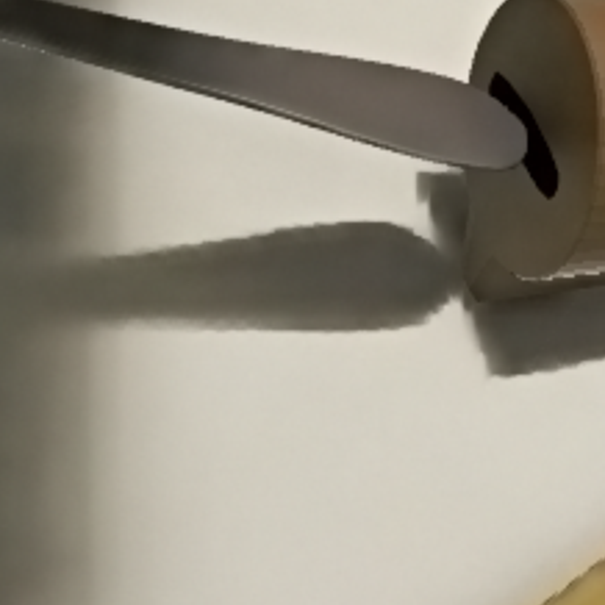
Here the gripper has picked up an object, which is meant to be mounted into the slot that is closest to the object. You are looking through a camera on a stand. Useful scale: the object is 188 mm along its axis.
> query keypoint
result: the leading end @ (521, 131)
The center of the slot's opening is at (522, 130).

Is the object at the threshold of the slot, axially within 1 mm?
Yes

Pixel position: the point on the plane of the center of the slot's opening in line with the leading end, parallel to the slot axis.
(523, 131)

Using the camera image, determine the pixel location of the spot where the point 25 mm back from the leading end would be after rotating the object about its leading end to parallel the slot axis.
(358, 133)

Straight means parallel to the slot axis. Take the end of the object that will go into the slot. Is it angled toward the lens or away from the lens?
Away from the lens

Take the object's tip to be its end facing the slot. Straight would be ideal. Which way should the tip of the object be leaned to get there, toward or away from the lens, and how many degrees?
Toward the lens, 7°

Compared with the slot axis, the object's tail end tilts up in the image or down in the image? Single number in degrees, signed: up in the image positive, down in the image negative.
10

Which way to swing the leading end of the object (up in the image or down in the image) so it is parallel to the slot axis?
Up

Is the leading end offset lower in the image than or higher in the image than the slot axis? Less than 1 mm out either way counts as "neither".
neither

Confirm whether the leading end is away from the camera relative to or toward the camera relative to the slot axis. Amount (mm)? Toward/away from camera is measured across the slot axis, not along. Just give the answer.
0.4 mm toward

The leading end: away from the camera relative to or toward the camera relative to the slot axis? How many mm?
0.4 mm toward
